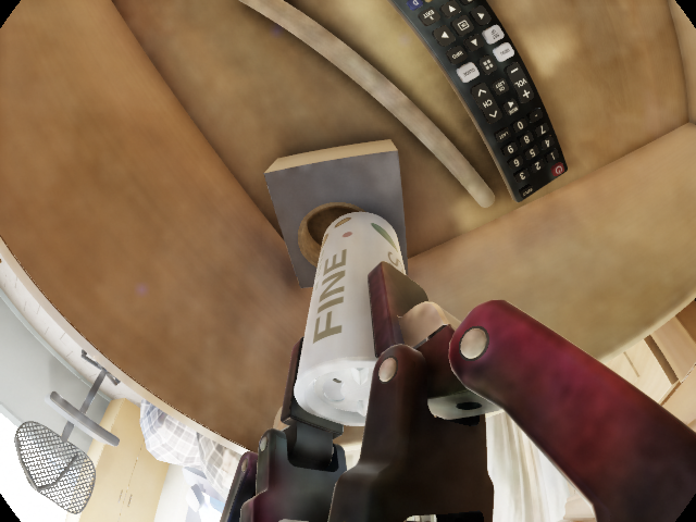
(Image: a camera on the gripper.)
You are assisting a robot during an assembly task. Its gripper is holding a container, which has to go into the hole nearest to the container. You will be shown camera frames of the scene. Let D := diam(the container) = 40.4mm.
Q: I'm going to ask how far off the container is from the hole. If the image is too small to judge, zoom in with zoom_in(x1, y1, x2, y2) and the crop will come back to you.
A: zoom_in(180, 170, 500, 490)
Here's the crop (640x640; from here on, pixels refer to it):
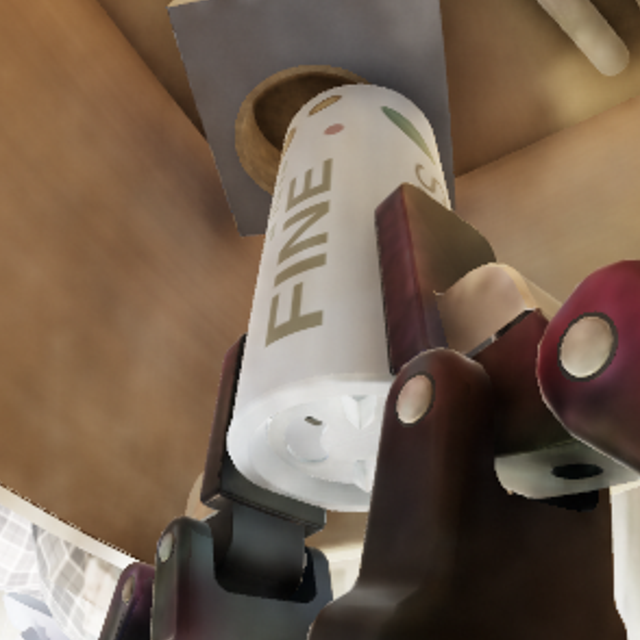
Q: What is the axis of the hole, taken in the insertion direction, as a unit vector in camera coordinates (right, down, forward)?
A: [0.02, -0.57, 0.82]
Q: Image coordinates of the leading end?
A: (359, 149)
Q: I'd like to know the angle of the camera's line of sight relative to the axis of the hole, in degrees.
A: 31
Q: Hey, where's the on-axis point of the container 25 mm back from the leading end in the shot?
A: (360, 203)
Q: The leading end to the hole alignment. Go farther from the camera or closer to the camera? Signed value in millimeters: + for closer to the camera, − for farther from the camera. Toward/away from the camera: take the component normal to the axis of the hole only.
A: 1
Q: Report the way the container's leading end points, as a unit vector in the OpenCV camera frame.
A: [0.03, -0.55, 0.84]
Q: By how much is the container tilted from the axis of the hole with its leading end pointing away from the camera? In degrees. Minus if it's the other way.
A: 1
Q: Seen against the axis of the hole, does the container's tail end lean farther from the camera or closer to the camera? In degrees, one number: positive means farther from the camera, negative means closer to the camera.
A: -1
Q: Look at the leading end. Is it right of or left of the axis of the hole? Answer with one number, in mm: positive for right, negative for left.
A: 12
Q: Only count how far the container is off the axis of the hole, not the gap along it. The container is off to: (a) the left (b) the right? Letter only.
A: b
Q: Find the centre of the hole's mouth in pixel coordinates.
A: (316, 141)
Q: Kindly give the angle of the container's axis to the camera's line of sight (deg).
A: 30
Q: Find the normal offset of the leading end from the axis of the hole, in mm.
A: 12
